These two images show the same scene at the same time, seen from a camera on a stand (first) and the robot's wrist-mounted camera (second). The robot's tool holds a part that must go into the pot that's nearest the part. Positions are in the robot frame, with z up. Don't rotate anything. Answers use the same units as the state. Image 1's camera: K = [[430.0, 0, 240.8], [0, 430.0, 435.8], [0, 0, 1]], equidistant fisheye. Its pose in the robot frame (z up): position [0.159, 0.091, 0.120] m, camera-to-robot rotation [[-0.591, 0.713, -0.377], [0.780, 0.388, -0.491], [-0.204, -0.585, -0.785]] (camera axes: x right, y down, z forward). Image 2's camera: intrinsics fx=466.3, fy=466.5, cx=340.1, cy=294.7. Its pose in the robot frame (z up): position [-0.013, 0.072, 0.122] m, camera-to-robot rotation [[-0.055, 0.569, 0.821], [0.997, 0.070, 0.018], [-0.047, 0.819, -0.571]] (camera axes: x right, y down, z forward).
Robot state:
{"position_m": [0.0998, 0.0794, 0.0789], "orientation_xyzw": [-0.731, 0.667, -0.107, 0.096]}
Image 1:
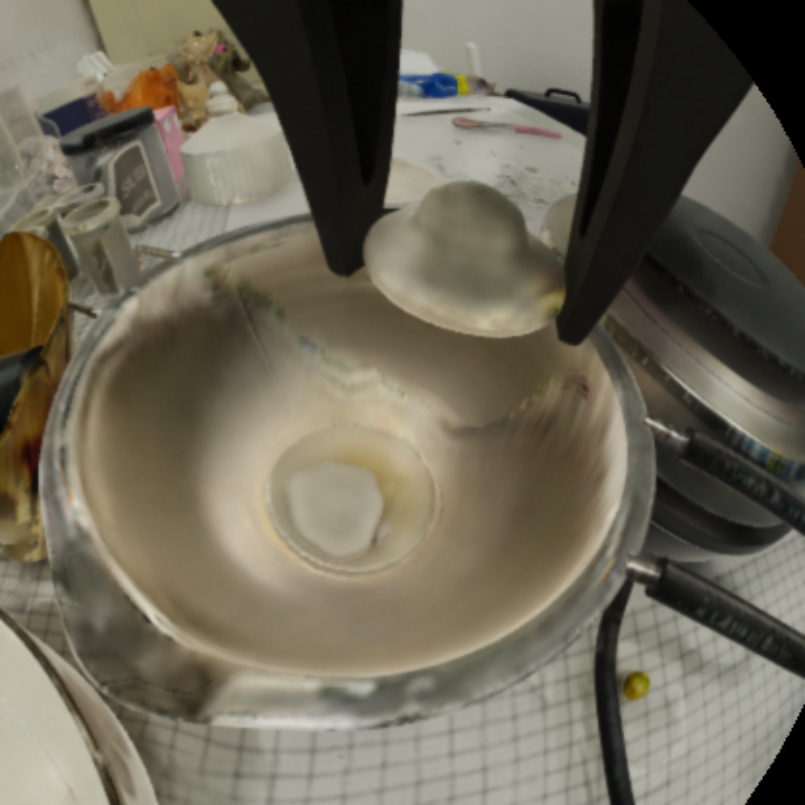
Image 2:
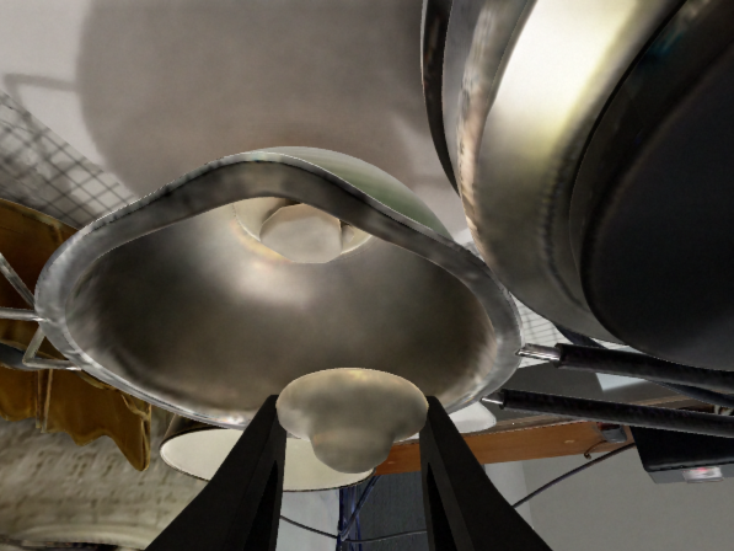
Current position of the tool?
[0.0998, 0.0794, 0.0789]
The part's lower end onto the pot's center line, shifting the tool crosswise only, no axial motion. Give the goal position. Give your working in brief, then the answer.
Now at [0.0998, 0.0794, 0.0789]
Move by [0.0131, -0.0172, 0.0000]
x: 0.0998 + 0.0131 = 0.1129
y: 0.0794 - 0.0172 = 0.0622
z: 0.0789 + 0.0000 = 0.0789
Answer: [0.1129, 0.0622, 0.0789]
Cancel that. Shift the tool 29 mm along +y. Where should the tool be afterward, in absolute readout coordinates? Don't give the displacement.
[0.0998, 0.1084, 0.0789]
